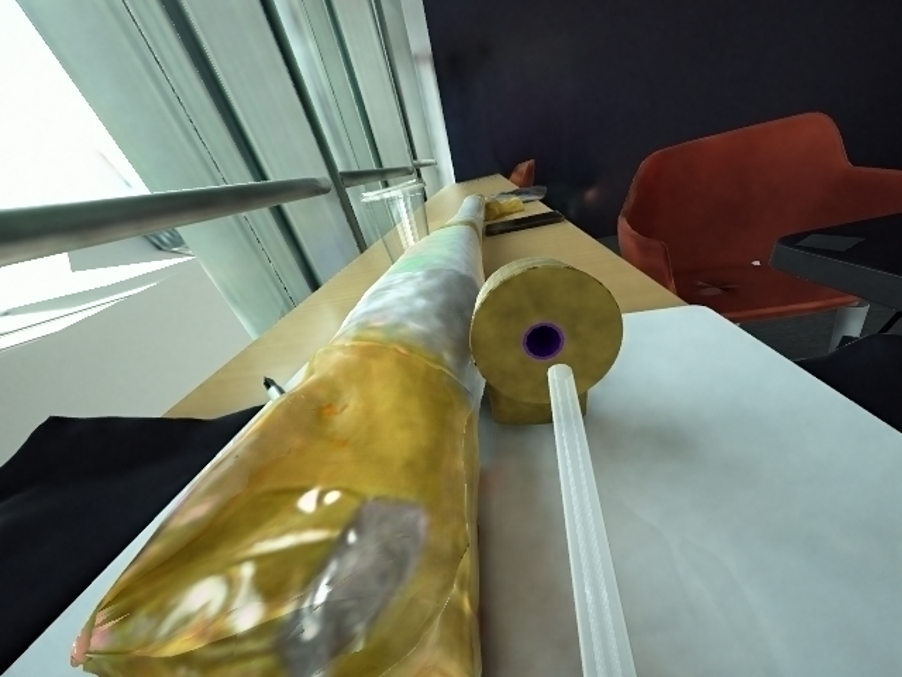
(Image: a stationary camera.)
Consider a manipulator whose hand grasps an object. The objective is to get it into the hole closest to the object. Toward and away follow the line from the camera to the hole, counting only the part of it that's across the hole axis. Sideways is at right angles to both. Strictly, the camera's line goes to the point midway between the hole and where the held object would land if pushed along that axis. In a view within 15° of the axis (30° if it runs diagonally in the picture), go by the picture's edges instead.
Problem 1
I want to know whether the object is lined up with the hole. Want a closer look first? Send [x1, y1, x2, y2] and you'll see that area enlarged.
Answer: [420, 260, 650, 490]
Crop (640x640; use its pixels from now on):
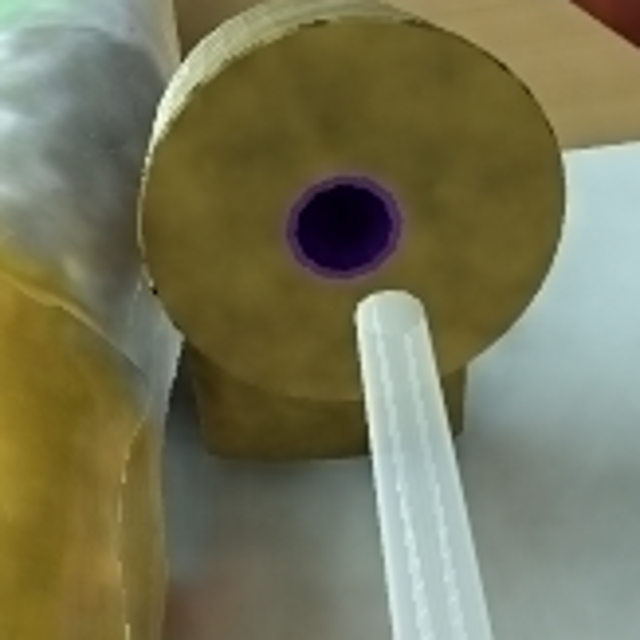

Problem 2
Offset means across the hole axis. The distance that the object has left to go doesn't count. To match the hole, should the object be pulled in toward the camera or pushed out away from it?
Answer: Pulled in

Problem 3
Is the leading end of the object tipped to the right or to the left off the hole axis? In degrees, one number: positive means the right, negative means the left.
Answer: 11

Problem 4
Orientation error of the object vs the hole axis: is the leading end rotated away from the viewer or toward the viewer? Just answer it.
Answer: toward

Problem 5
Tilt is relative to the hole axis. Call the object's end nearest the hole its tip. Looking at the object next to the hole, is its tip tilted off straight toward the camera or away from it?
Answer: Its tip is tilted off toward the camera.
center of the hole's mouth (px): (343, 228)
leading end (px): (389, 313)
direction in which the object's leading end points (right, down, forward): [0.18, -0.63, 0.76]
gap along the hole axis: 11.0 mm
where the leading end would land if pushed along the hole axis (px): (365, 264)
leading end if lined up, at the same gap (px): (364, 273)
